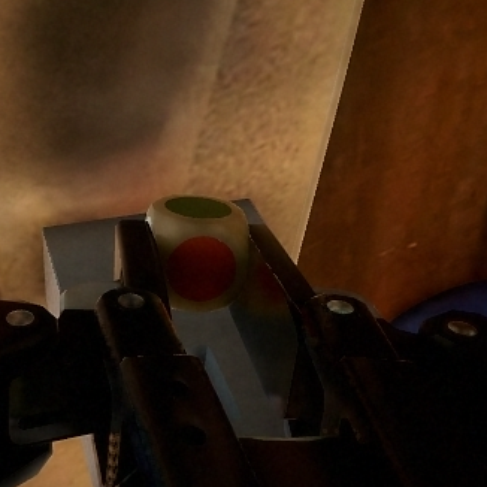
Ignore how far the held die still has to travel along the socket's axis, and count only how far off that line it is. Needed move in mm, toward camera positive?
5.1 mm
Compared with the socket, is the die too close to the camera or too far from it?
Too far
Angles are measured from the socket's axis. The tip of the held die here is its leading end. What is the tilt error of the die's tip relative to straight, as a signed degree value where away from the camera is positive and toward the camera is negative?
-19°
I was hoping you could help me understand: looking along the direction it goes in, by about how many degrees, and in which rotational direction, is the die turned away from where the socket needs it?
11° clockwise
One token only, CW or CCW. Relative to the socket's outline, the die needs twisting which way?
CCW
